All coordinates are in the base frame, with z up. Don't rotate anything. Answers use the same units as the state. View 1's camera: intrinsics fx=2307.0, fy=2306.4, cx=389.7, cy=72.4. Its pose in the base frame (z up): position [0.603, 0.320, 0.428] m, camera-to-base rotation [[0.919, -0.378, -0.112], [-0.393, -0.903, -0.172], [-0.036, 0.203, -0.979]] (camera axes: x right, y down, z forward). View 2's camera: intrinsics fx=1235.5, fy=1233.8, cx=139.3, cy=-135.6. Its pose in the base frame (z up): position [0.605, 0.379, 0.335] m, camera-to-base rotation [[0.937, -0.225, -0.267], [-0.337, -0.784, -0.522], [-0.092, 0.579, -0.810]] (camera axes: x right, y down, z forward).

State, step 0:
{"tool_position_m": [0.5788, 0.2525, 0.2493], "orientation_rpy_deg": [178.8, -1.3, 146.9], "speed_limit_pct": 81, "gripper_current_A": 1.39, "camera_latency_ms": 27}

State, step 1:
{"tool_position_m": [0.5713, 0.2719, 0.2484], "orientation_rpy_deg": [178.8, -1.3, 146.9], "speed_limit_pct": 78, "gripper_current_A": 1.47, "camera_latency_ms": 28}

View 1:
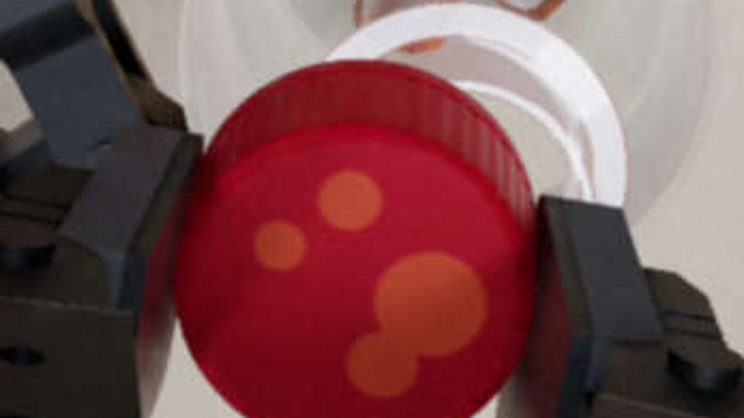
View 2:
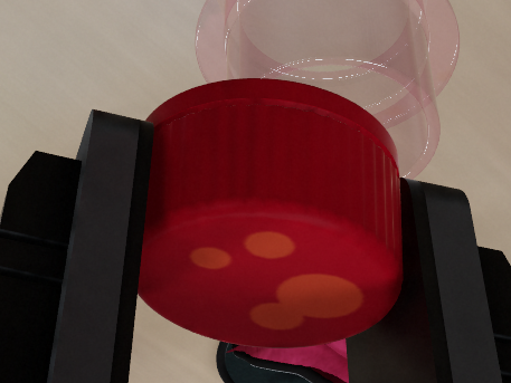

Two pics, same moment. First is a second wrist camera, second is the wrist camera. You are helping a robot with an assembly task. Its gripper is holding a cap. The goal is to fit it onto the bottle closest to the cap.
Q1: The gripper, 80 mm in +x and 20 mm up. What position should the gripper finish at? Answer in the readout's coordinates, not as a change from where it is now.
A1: [0.6513, 0.2719, 0.2684]

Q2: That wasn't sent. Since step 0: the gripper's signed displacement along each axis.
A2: [-0.0075, 0.0194, -0.0009]

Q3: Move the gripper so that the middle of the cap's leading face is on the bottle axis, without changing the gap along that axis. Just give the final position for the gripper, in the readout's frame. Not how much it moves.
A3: [0.5781, 0.2680, 0.2484]
